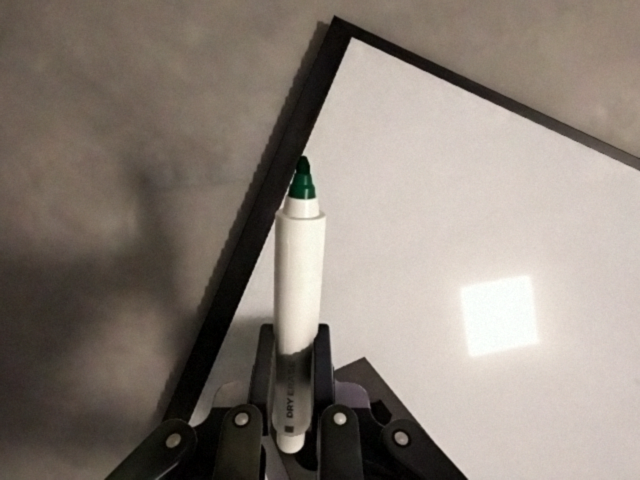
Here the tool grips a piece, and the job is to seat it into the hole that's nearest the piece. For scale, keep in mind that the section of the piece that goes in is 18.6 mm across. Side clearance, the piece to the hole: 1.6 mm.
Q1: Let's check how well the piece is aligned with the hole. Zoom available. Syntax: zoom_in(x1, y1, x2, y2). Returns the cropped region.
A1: zoom_in(160, 300, 340, 480)
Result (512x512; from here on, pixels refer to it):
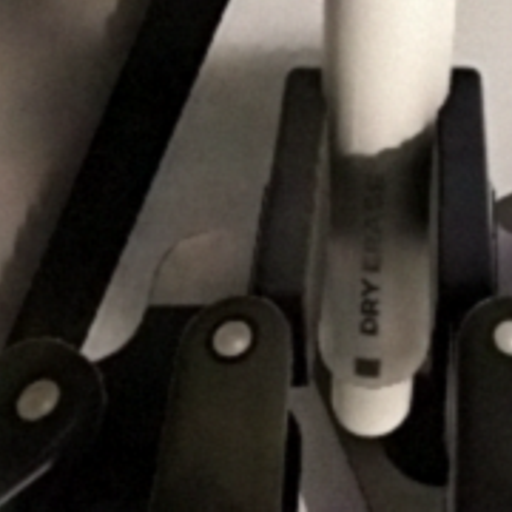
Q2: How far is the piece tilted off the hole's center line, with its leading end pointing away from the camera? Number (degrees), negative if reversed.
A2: -10
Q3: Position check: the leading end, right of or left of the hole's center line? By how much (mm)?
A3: Left, 11.7 mm
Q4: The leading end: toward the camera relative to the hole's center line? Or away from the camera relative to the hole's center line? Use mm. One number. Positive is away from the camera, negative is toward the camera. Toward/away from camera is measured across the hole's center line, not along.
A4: -0.3
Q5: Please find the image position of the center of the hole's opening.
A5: (439, 416)
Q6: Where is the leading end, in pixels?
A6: (371, 402)
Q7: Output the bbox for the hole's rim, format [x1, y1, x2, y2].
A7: [376, 354, 503, 486]
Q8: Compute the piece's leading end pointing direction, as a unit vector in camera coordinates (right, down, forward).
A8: [-0.06, 0.94, 0.35]
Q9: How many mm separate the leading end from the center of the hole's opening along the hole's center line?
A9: 3.7 mm
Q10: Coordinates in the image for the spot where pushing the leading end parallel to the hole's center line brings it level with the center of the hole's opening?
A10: (371, 414)
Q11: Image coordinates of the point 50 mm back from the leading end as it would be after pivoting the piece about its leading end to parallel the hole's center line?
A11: (377, 209)
